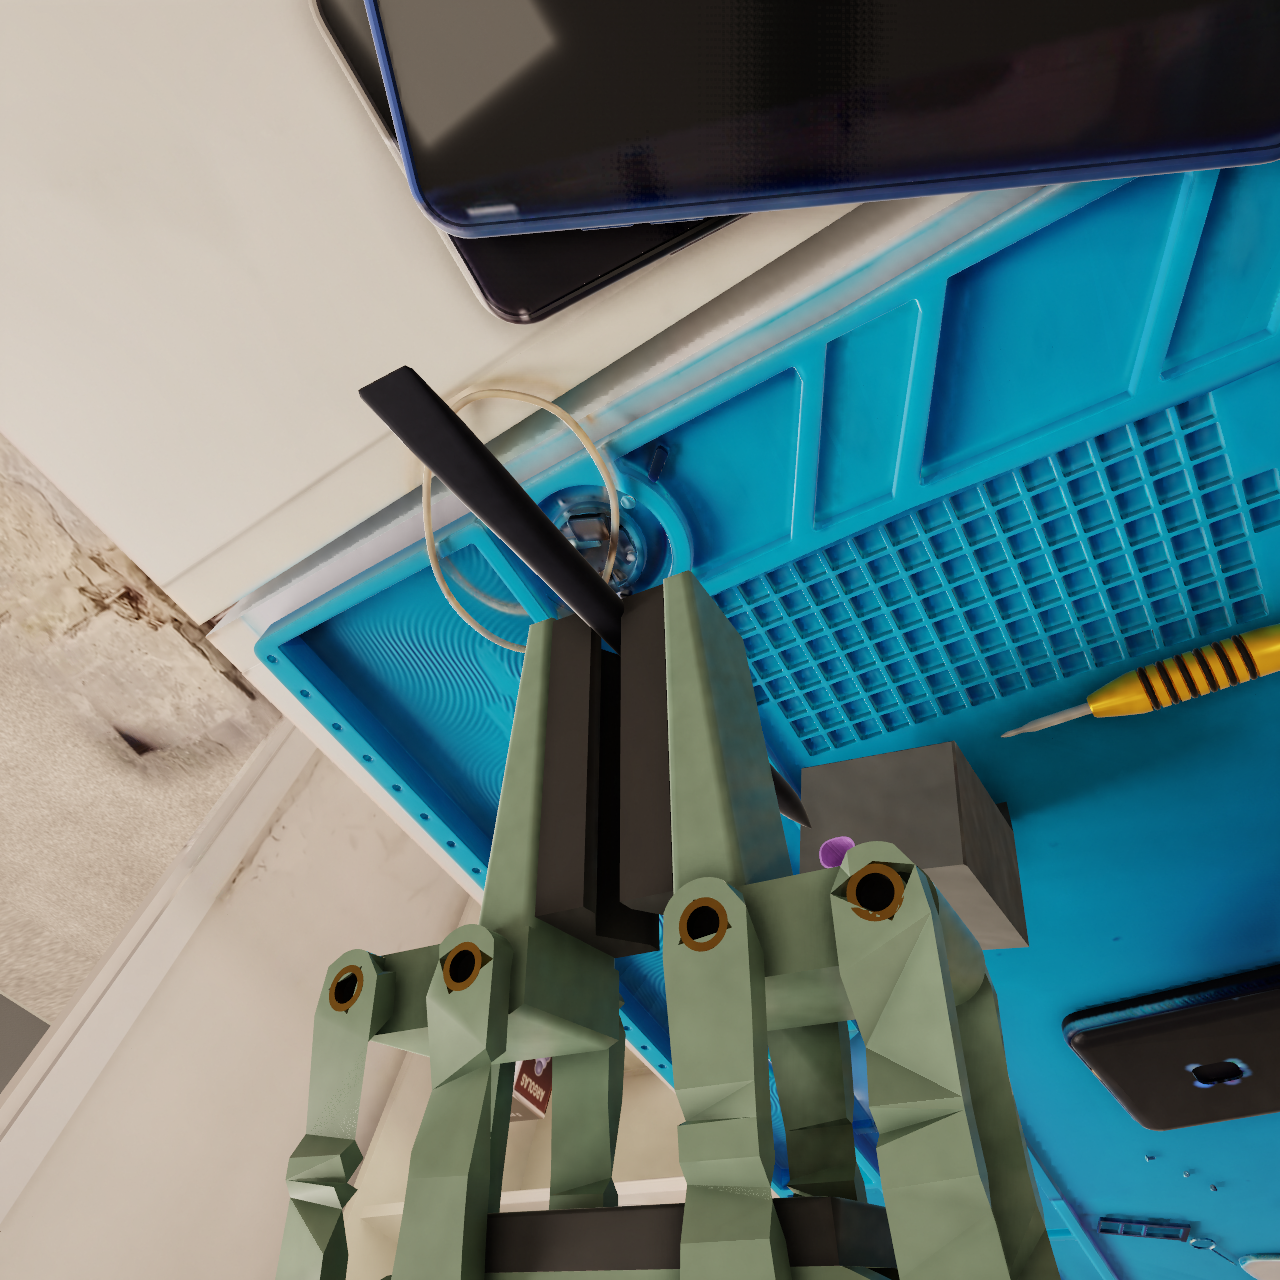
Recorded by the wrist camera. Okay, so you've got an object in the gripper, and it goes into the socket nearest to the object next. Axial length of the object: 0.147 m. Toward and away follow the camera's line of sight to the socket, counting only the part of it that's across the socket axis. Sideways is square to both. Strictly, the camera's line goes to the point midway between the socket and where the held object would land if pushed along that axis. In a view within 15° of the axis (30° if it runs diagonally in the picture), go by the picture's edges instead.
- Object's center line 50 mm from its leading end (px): (723, 736)
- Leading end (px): (810, 827)
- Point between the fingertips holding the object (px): (638, 647)
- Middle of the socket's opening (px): (837, 852)
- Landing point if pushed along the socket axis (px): (843, 860)

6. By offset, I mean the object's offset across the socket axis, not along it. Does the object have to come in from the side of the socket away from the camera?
No

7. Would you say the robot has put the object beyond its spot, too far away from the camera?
No
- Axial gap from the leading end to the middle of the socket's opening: 19.4 mm
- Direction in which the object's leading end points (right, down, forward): [0.48, 0.51, 0.71]

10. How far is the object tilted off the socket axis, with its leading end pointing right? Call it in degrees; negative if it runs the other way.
0

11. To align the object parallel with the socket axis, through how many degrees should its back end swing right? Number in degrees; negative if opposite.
0

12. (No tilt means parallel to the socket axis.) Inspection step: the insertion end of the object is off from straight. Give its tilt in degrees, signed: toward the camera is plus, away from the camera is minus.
-6°

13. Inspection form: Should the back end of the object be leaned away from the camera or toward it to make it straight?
The back end should be leaned 6° away from the camera.
